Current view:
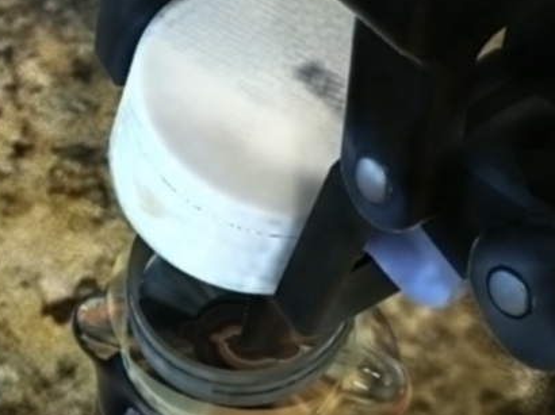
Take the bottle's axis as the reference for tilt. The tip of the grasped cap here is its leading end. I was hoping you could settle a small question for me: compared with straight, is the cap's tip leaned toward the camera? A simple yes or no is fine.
Yes
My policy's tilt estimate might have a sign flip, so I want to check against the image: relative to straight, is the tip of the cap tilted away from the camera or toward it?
The tip is tilted toward the camera.
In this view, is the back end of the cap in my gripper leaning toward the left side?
No
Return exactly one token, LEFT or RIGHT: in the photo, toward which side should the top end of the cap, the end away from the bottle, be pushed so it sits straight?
LEFT
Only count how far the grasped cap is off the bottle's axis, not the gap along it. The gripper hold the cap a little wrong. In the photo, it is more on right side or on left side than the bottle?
Right side
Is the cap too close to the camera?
No.
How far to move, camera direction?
12.5 mm toward the camera.
